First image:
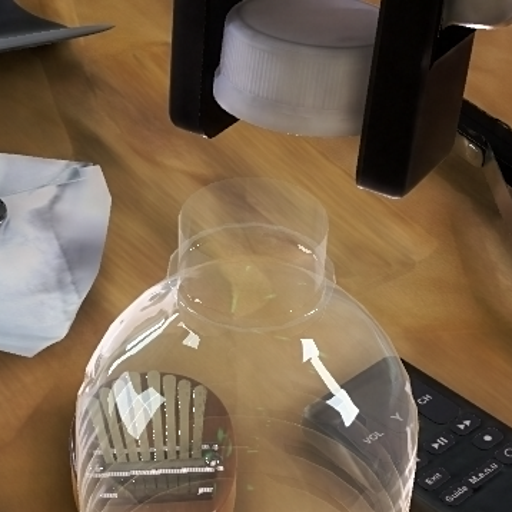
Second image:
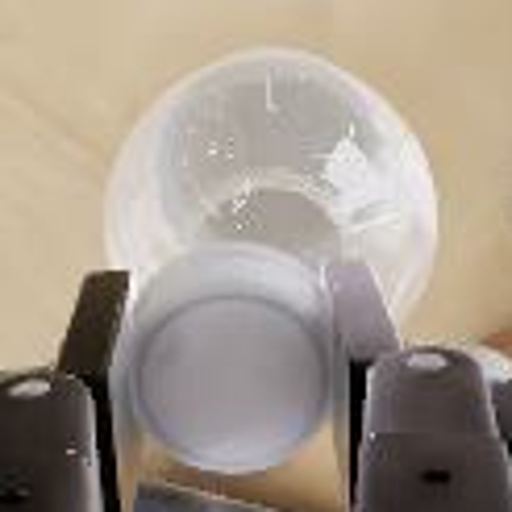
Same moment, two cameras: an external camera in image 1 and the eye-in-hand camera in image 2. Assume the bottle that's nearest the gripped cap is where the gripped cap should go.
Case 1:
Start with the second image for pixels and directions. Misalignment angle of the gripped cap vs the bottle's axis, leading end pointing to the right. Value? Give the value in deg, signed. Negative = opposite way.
-2.5
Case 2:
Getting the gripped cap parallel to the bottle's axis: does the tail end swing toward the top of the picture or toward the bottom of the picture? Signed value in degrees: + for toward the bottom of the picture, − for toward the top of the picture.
-10.3
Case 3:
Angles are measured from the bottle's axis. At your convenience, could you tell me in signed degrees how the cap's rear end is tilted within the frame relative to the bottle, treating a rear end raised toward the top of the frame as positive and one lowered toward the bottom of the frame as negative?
-10.3°
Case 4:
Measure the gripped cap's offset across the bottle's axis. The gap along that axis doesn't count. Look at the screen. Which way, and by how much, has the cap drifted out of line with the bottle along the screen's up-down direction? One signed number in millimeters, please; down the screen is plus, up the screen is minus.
+6 mm
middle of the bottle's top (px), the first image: (251, 269)
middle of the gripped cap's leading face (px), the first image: (307, 99)
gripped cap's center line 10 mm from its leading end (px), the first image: (316, 33)
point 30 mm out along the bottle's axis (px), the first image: (258, 108)
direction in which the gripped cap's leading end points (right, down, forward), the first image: [-0.07, 0.82, 0.57]
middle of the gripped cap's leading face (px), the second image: (232, 341)
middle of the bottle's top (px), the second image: (268, 254)
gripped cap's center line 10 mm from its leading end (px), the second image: (233, 374)
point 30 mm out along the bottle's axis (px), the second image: (267, 294)
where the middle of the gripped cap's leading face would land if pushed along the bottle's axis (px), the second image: (239, 294)
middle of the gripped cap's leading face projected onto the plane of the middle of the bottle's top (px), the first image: (295, 259)
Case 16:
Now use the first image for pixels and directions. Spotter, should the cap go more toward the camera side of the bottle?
Yes
